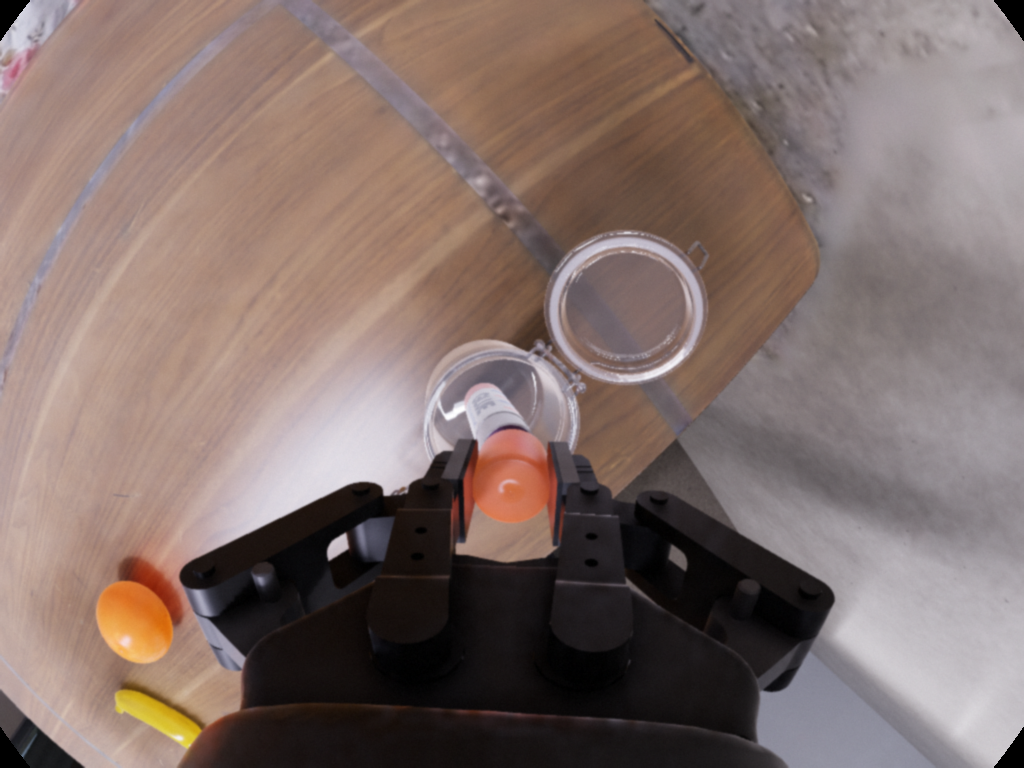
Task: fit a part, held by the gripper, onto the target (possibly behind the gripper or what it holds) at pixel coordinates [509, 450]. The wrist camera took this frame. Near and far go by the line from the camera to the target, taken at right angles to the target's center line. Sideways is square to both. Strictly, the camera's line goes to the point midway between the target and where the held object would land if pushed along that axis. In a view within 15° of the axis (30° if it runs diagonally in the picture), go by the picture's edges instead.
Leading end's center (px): [512, 461]
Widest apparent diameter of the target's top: 57 px
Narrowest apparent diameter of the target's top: 53 px
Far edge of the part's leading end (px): [527, 489]
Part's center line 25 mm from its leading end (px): [511, 491]
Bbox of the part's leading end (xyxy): [478, 429, 547, 492]
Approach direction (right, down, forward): [-0.18, -0.17, 0.97]
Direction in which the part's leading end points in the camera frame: [0.02, -0.23, 0.97]
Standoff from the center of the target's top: 19.7 mm
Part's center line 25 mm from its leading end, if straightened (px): [526, 487]
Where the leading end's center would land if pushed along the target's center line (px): [504, 445]

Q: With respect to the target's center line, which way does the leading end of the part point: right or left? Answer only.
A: Right

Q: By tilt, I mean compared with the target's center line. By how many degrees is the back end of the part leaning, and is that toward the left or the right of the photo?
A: 12°, toward the left.

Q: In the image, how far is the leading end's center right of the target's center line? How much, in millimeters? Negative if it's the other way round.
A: -1.1

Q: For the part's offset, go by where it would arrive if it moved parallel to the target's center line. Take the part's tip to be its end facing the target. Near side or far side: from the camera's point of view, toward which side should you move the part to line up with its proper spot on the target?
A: Far side

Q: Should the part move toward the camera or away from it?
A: away
